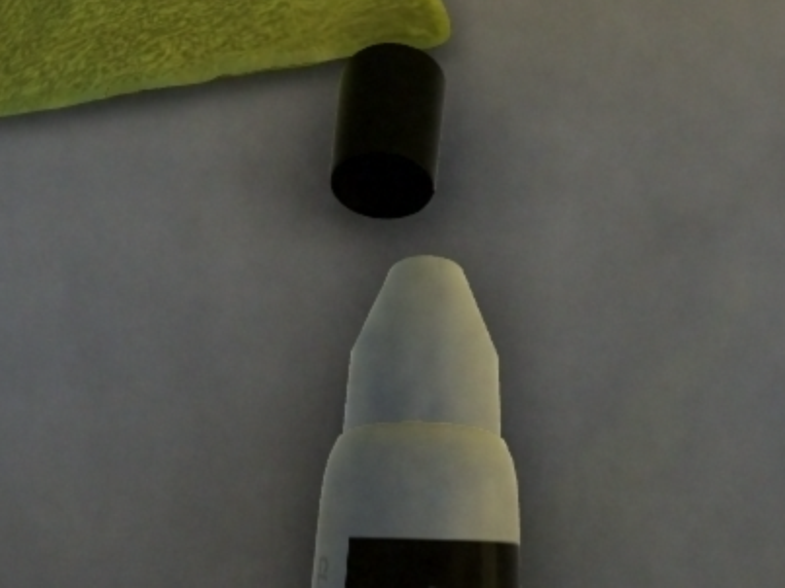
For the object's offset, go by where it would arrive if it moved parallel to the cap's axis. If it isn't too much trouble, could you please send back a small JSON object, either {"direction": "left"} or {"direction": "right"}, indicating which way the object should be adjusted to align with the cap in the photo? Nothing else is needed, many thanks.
{"direction": "left"}
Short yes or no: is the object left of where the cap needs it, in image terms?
No
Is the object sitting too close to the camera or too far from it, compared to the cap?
Too close
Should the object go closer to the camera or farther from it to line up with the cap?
Farther
